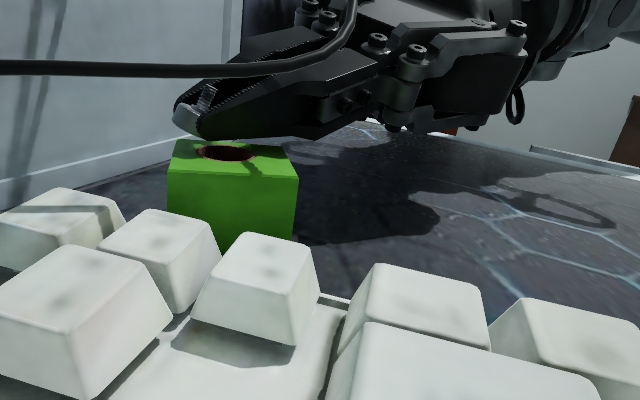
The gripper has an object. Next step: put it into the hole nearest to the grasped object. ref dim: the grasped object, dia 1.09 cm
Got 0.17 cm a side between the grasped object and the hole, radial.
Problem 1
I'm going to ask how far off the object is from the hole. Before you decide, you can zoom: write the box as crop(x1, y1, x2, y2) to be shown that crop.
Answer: crop(70, 20, 290, 240)
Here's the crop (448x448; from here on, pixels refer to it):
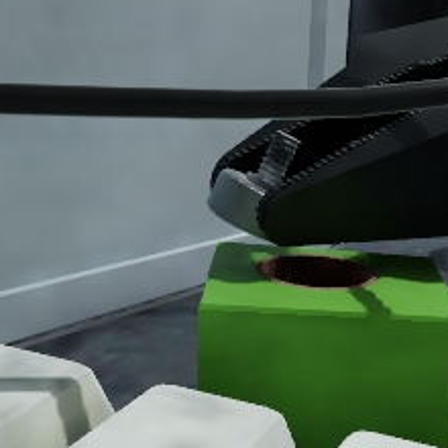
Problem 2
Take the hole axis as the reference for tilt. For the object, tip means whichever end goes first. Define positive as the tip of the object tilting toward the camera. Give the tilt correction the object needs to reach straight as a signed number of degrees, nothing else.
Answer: -4.2
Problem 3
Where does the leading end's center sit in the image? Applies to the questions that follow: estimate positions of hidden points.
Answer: (245, 224)
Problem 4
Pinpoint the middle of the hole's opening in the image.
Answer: (317, 270)
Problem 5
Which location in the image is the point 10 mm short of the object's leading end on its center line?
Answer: (279, 155)
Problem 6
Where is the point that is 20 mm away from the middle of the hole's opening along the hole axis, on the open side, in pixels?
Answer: (326, 118)
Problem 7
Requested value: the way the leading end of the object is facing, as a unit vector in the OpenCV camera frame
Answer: [-0.48, 0.86, 0.18]
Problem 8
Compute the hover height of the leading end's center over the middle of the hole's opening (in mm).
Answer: 5.3 mm
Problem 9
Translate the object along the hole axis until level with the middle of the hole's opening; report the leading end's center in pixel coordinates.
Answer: (244, 264)
